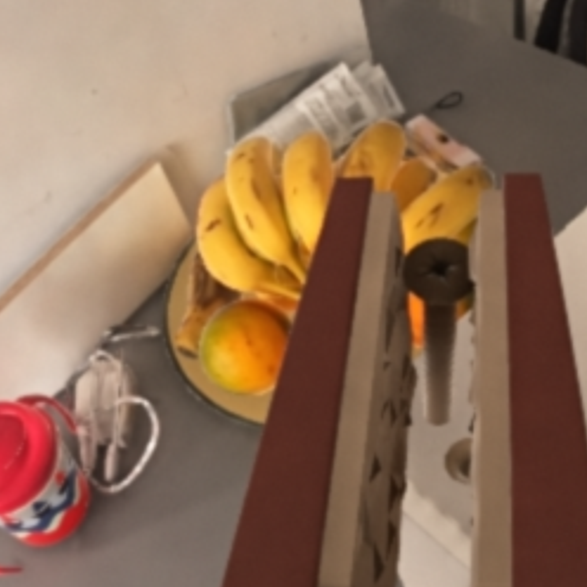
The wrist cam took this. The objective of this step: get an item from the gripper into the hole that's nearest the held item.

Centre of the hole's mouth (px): (471, 460)
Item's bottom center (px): (437, 428)
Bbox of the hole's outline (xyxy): [448, 441, 493, 480]
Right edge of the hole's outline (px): (493, 455)
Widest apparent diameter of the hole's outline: 46 px
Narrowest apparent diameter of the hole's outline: 39 px
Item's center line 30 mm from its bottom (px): (439, 306)
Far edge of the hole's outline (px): (467, 441)
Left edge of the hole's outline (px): (448, 465)
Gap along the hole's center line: 13 mm
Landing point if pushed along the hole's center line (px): (448, 476)
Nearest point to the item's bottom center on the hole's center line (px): (462, 410)
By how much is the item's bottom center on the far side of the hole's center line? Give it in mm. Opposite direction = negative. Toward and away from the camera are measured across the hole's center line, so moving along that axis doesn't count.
-2
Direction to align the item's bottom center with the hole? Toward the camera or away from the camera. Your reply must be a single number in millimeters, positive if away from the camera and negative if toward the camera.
2
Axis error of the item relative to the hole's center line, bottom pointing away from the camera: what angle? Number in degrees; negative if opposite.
9.5
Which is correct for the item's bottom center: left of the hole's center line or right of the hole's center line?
Left
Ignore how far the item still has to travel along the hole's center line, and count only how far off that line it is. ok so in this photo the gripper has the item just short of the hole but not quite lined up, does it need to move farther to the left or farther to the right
farther to the right
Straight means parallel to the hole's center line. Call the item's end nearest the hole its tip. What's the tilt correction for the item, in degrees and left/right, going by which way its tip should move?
5.6° right
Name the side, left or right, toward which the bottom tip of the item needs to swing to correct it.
right
